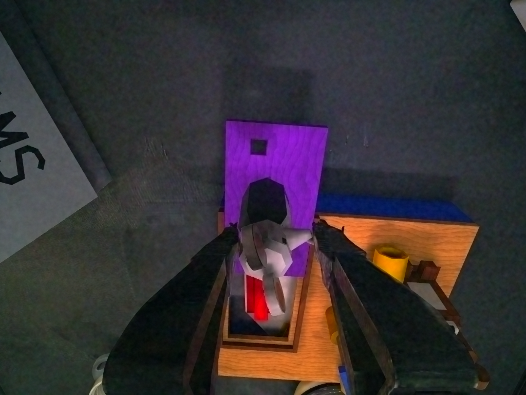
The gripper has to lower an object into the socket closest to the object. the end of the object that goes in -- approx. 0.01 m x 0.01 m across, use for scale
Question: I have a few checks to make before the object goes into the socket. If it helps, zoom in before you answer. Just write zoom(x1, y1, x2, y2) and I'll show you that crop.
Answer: zoom(200, 110, 310, 220)
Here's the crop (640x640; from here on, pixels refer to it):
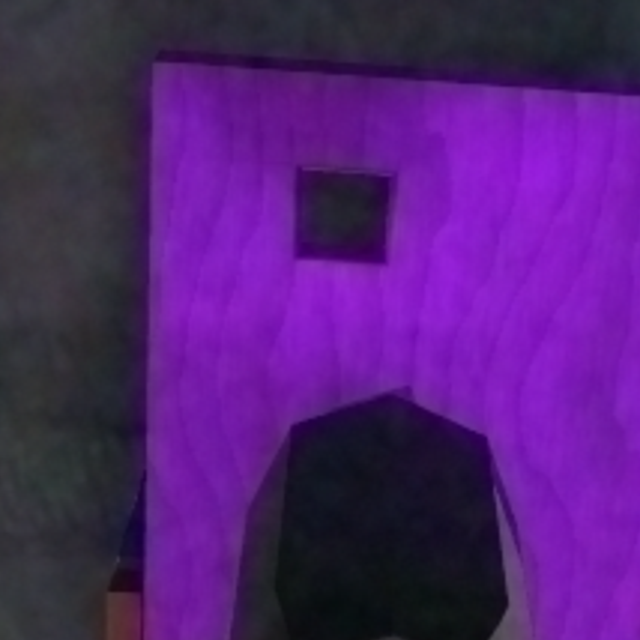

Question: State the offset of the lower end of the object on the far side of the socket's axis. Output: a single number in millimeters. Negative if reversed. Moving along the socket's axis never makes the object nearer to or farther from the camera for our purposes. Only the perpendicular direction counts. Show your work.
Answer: Leading end at [382, 421], socket at [344, 217]
Gap along the axis ≈ 28.2 mm
Pushed straight in, it lands at [384, 335]
Its miss has a component of 114.5 px to the far side
Scale that way ≈ 7.45 px/mm
Offset = 114.5 / 7.45 = 15.4 mm
Answer: 15.4

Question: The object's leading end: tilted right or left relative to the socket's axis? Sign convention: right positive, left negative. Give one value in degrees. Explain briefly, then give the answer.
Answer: Leading end at [382, 421]
30 mm back along its center line: [382, 543]
If it were straight, that would be at [378, 540]
The difference has a component of 4.0 px right
At about 9.88 px/mm, that's 4.0 / 9.88 = 0.4 mm
Its rear end leans asin(0.4 / 30) = 1° that way, so its leading end points left
Answer: -1

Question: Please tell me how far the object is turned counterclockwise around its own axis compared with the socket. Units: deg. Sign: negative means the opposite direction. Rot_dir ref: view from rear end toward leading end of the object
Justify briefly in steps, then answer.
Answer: Across its leading end, its midline runs from [349, 431] to [415, 411]
Matched to the socket, that would run from [347, 419] to [417, 424]
So it's rolled about 23° counterclockwise
Answer: 23

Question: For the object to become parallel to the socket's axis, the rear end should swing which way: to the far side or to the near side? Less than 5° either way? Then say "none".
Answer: none

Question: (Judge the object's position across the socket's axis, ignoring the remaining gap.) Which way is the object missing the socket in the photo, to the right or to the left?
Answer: It's missing it to the right.

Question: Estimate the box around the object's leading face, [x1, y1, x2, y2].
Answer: [337, 380, 426, 461]

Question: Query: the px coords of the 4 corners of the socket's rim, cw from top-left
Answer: [300, 169], [394, 175], [387, 265], [295, 258]

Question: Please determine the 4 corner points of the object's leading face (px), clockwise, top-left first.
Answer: [337, 401], [404, 380], [426, 441], [360, 461]

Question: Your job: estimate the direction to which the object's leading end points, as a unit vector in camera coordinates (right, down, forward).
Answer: [0.01, -0.45, 0.89]

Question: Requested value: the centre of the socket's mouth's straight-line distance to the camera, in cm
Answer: 23.2 cm

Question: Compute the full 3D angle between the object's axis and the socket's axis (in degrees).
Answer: 1
